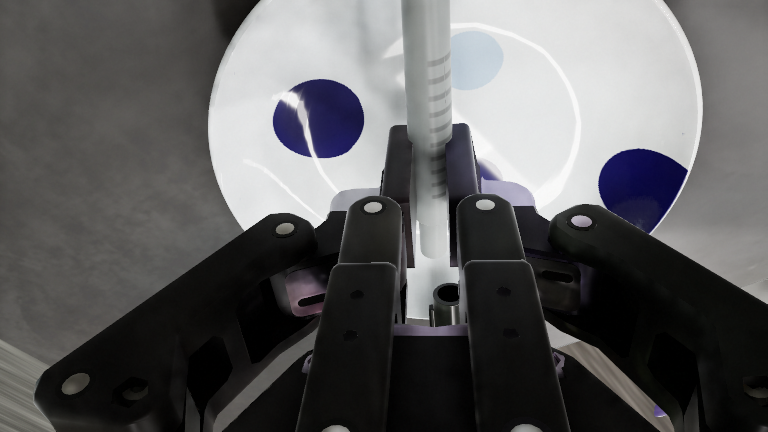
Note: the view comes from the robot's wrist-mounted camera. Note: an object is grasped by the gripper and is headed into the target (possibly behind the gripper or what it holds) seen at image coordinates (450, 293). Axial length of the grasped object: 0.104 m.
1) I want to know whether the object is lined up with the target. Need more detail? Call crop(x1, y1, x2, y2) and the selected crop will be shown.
crop(340, 180, 550, 390)
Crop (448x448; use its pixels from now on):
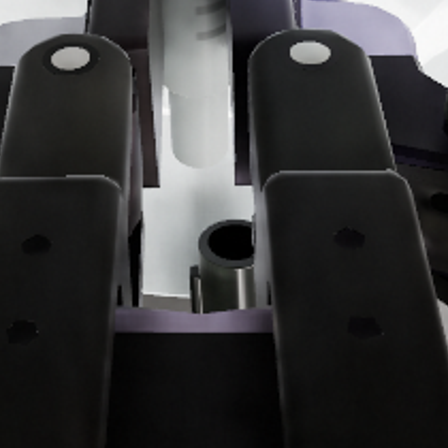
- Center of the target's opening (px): [235, 242]
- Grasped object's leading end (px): [199, 145]
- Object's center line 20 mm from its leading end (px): [196, 58]
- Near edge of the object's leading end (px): [200, 168]
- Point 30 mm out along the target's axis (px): [232, 87]
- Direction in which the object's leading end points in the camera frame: [0.08, 0.65, 0.75]
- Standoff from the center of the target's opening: 21.0 mm
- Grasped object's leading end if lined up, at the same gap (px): [233, 136]
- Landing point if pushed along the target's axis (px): [203, 251]
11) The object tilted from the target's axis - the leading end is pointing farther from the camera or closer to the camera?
Farther
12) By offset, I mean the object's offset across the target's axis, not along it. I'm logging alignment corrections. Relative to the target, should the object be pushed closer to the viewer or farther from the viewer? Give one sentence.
It should be pushed farther from the viewer.
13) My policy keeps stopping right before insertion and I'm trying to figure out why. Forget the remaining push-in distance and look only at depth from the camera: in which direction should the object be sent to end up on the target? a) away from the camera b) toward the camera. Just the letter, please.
a
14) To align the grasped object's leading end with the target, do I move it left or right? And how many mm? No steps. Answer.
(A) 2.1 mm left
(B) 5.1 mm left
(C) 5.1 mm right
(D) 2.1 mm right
C
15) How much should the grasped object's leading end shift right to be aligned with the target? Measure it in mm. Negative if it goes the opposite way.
5.1
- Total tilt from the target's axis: 16 degrees
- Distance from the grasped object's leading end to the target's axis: 5.6 mm
